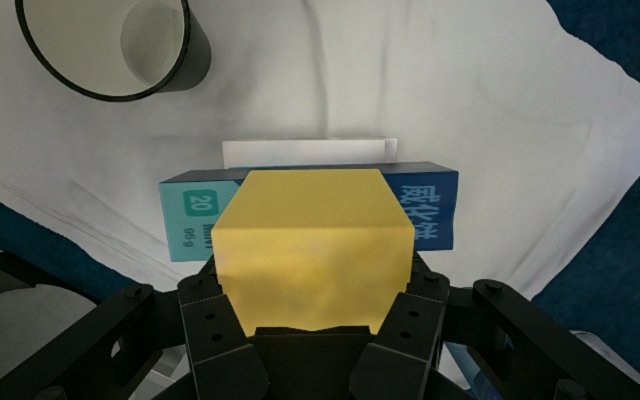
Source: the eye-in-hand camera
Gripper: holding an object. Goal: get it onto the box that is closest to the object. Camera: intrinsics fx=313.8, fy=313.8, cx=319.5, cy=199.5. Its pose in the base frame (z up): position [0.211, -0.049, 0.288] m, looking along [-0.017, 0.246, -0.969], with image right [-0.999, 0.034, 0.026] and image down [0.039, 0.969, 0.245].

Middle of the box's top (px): (311, 218)
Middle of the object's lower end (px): (315, 226)
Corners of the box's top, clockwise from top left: (156, 182), (460, 171), (454, 251), (170, 263)
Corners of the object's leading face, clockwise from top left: (249, 169), (378, 168), (371, 276), (260, 277)
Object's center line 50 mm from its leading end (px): (314, 278)
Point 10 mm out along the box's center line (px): (311, 223)
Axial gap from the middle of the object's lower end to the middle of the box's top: 18 mm
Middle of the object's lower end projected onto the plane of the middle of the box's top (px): (314, 217)
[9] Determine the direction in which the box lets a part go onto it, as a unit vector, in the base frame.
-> [0.00, 0.00, -1.00]
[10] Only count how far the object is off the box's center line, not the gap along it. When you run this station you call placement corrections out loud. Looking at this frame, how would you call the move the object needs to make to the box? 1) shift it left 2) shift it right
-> 1
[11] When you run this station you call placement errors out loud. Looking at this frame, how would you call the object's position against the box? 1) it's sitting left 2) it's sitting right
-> 2
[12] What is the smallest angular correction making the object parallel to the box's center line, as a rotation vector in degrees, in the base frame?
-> [8, -1, 0]
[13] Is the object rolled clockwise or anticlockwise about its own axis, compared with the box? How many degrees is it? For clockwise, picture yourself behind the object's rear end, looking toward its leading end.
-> Clockwise, 1.4°
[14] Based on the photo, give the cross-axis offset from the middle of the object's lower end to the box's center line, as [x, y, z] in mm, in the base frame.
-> [2.2, 0.3, 0.0]
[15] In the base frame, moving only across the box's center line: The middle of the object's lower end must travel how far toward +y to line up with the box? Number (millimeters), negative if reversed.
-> 0
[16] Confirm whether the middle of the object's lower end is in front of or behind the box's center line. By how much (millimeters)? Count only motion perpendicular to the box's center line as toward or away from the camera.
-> 0 mm
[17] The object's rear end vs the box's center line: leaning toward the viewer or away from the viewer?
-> Away
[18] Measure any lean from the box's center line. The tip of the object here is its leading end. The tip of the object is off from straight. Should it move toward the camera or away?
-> away
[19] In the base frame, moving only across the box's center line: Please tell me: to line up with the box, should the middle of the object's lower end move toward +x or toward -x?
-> +x
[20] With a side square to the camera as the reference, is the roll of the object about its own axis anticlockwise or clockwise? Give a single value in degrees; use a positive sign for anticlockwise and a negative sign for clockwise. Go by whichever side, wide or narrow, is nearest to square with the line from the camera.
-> 1.0
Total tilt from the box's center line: 7.7°
